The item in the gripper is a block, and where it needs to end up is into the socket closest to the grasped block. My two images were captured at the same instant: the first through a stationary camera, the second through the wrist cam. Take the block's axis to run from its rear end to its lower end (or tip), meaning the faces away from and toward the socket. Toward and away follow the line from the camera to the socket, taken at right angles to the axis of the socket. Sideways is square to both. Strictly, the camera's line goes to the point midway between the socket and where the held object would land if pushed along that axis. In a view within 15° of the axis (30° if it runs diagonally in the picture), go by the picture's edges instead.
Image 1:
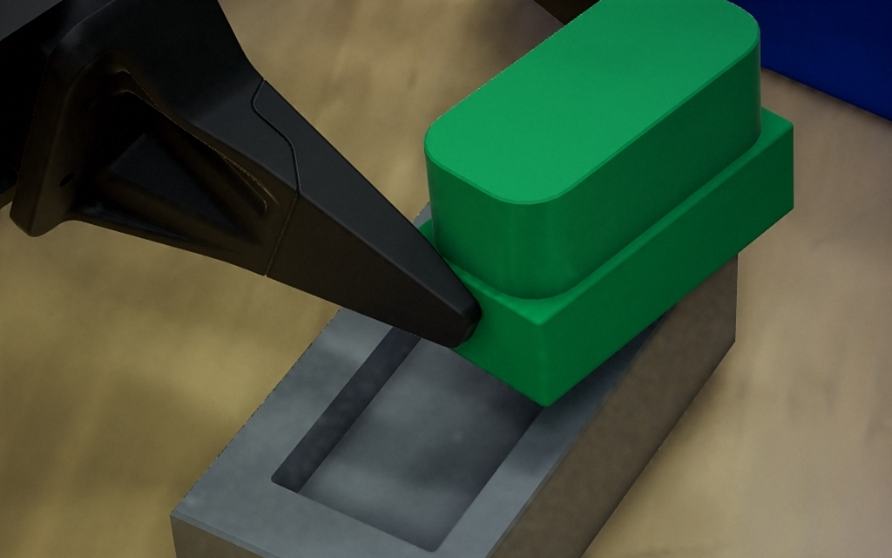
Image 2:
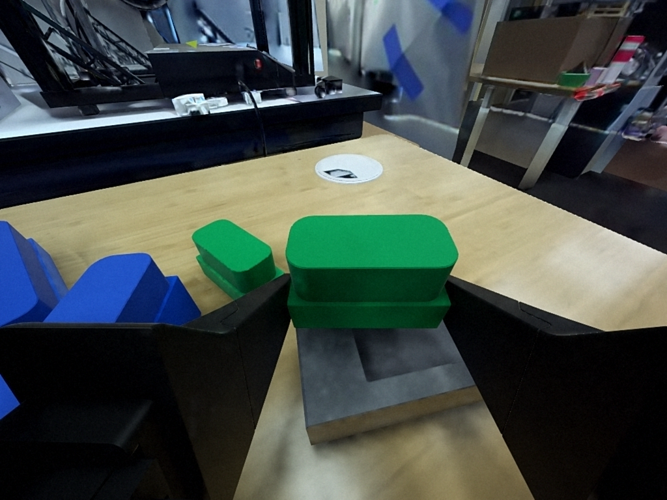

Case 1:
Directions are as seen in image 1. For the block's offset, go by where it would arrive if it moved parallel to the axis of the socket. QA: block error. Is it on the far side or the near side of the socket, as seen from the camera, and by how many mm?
Far side, 13.1 mm
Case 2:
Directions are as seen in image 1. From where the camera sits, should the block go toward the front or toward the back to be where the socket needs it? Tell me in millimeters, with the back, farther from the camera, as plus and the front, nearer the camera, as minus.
-13.1 mm
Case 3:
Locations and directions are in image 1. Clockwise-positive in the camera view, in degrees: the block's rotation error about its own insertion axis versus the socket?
13°
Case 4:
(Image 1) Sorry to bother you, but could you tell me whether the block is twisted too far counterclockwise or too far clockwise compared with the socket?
Clockwise
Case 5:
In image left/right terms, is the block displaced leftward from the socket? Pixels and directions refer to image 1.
No
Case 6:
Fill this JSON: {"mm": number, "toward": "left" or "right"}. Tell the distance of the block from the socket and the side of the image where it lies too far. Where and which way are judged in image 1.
{"mm": 26.9, "toward": "right"}
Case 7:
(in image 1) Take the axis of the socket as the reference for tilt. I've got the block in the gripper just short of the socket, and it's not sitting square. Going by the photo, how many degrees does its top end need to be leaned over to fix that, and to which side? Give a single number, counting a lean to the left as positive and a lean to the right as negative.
-2°
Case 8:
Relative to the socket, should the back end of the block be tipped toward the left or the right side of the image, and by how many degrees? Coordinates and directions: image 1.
Toward the right side, 2 degrees
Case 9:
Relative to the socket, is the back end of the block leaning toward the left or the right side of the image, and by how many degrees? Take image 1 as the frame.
Toward the left side, 2 degrees
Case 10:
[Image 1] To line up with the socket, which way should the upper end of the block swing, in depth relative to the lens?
Toward the lens
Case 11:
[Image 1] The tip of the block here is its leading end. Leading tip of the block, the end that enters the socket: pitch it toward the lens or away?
Away
